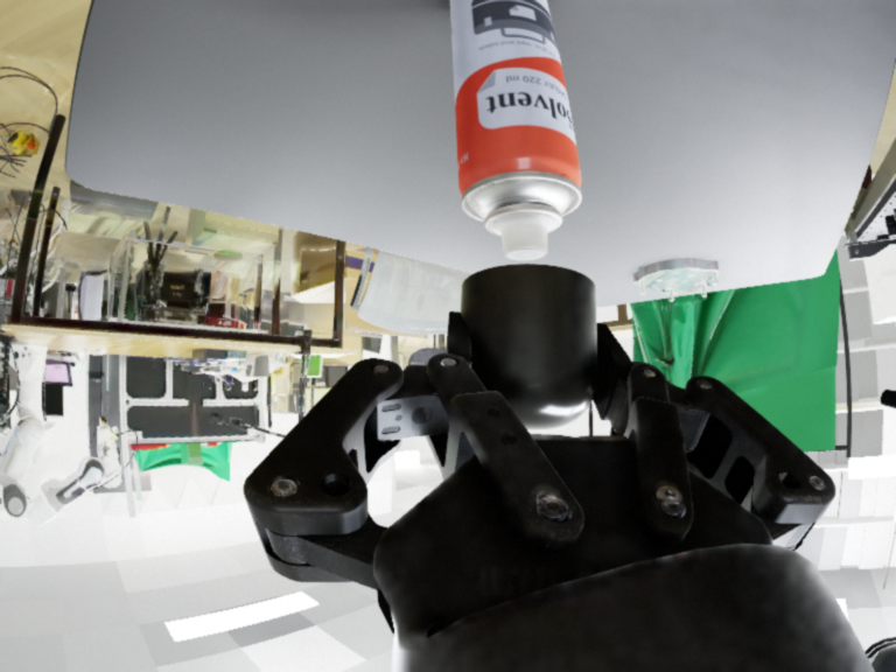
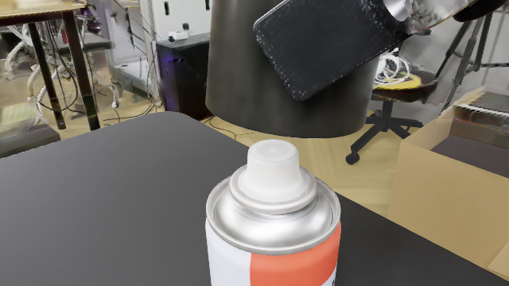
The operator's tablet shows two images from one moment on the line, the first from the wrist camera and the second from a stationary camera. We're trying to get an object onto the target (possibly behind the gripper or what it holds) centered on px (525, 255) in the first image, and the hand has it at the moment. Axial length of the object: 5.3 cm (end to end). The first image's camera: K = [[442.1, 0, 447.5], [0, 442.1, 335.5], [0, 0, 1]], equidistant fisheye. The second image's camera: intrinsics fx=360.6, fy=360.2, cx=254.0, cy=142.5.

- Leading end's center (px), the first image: [528, 290]
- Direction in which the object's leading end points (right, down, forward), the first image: [0.06, -0.97, 0.23]
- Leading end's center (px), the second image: [284, 108]
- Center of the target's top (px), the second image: [272, 149]
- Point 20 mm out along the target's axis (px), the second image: [273, 95]
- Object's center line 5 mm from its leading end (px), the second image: [286, 93]
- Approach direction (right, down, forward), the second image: [0.02, 0.88, 0.47]
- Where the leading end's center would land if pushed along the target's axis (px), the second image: [283, 148]
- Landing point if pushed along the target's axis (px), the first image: [526, 252]
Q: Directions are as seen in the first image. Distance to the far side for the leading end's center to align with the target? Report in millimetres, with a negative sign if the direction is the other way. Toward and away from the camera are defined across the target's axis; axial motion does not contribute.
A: 3.8
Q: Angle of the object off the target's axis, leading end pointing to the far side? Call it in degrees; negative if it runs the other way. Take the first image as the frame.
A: 8.0
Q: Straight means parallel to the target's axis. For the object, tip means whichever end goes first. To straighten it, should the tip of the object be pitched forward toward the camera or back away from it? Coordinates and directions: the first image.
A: The tip should be pitched forward toward the camera.
